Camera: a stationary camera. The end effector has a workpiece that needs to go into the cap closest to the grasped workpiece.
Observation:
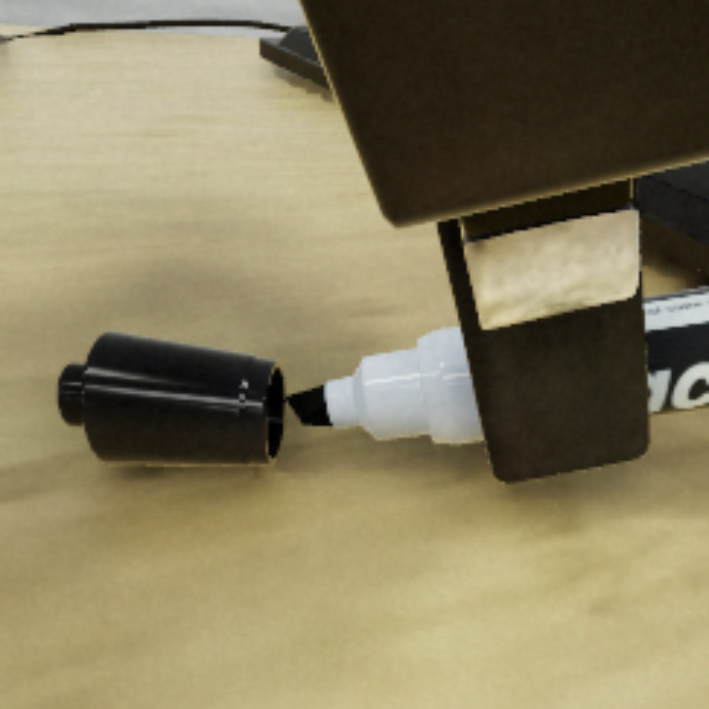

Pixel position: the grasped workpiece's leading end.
[286, 407]

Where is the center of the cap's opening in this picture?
[275, 413]

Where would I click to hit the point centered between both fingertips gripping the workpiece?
[556, 413]

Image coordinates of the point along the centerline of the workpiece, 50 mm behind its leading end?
[625, 357]

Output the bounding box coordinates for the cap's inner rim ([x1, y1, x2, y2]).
[266, 367, 284, 458]

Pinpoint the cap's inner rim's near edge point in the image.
[266, 412]

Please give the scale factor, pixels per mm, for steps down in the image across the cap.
7.0

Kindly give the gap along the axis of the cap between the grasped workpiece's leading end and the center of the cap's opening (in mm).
1.0 mm

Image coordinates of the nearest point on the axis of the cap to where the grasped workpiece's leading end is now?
[283, 414]

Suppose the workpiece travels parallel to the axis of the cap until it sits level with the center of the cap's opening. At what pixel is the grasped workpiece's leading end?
[279, 406]

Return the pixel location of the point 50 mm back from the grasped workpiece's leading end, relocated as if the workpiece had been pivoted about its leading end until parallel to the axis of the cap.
[618, 438]

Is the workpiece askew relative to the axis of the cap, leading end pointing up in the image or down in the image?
down

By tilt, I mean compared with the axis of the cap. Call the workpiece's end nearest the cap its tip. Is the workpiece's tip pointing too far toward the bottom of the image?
Yes

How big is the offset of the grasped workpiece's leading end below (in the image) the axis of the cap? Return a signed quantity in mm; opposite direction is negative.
-1.0

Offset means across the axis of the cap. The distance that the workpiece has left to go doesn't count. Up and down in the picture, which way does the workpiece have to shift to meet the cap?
Down
